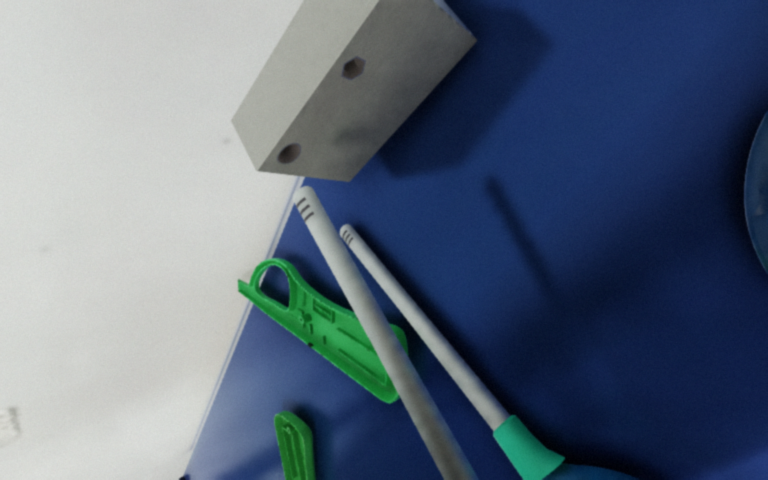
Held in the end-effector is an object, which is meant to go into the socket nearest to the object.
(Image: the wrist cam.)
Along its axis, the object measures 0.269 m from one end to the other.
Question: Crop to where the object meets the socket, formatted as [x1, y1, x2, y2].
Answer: [180, 60, 390, 270]
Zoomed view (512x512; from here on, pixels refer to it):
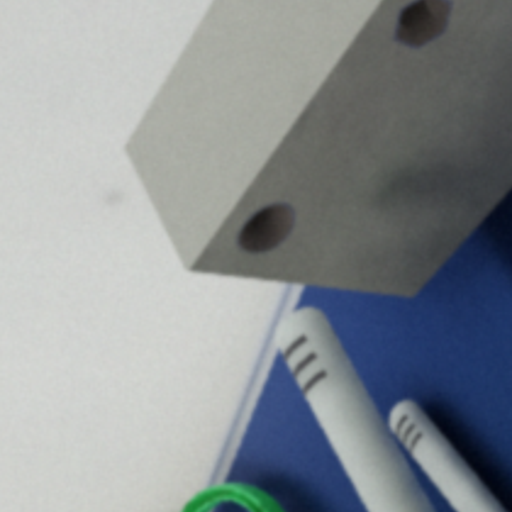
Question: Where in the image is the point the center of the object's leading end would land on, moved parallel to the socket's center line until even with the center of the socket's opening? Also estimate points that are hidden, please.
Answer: (240,217)
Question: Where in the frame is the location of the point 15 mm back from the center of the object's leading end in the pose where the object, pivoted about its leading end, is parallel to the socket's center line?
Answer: (346,412)
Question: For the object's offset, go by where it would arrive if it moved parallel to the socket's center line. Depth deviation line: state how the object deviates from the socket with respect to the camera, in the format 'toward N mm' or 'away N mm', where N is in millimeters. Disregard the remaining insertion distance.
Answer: toward 4.9 mm
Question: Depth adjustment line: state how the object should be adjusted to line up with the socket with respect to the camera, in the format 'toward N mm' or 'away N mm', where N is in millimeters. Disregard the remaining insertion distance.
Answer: away 4.9 mm
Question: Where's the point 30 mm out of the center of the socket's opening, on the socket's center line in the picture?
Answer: (360,399)
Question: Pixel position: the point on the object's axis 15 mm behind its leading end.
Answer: (351,415)
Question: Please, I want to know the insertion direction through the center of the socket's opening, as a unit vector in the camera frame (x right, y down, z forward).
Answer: [-0.49, -0.81, 0.32]
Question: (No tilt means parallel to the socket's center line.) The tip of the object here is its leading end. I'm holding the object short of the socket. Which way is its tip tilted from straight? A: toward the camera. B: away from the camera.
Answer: A
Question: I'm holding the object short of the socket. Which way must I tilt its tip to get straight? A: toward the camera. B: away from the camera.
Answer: B
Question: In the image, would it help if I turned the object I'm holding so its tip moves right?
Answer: Yes
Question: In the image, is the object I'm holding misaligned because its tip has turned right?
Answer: No
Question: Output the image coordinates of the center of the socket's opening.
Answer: (267,229)
